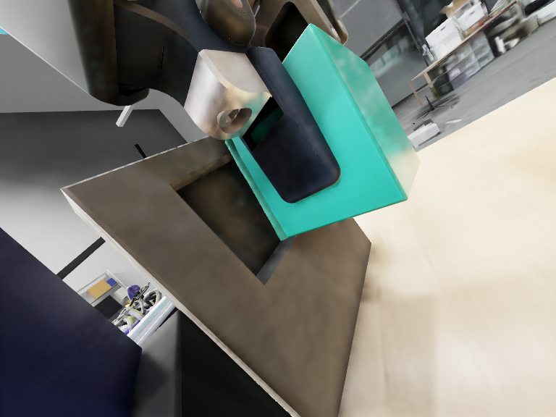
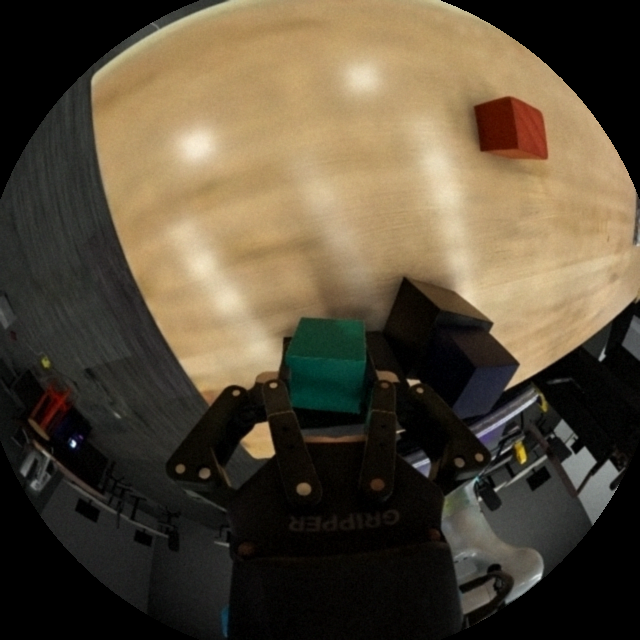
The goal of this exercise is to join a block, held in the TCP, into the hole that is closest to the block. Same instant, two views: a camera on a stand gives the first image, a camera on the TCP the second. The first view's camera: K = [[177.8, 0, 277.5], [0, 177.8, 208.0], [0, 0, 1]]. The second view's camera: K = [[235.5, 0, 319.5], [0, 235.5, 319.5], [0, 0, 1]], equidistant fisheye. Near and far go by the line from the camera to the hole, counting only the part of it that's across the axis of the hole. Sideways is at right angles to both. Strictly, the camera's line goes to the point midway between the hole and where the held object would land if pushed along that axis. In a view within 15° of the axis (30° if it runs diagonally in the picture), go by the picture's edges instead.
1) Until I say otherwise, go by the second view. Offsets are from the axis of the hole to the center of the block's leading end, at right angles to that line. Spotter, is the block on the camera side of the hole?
Yes

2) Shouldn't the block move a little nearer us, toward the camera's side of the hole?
No

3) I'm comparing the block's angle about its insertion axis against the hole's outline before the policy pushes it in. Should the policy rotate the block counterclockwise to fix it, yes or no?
Yes.

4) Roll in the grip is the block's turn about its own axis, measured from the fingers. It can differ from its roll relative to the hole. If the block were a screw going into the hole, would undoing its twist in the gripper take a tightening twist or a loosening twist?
It would take a loosening twist of 9 degrees.

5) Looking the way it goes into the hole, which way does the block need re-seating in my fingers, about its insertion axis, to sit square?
Counterclockwise

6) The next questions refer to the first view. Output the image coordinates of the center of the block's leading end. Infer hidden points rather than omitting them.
(284, 179)

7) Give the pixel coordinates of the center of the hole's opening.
(259, 201)

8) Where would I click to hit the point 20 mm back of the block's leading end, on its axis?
(316, 157)

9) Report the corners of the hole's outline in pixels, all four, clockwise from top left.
(168, 183), (257, 139), (312, 211), (263, 287)

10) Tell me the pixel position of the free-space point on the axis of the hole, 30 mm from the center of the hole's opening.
(314, 164)

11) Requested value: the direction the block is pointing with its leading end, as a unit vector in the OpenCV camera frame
[-0.61, 0.33, 0.72]

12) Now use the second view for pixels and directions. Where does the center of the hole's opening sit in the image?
(355, 387)

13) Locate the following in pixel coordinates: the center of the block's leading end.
(328, 388)

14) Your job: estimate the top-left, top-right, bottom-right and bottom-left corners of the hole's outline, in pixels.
(320, 370), (377, 364), (394, 406), (326, 415)

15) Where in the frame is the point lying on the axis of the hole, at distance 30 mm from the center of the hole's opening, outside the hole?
(358, 356)

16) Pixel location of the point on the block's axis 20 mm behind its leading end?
(329, 368)

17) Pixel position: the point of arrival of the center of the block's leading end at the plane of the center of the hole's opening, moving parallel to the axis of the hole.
(328, 390)

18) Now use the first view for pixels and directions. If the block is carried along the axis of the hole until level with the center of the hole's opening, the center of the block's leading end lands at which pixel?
(282, 180)
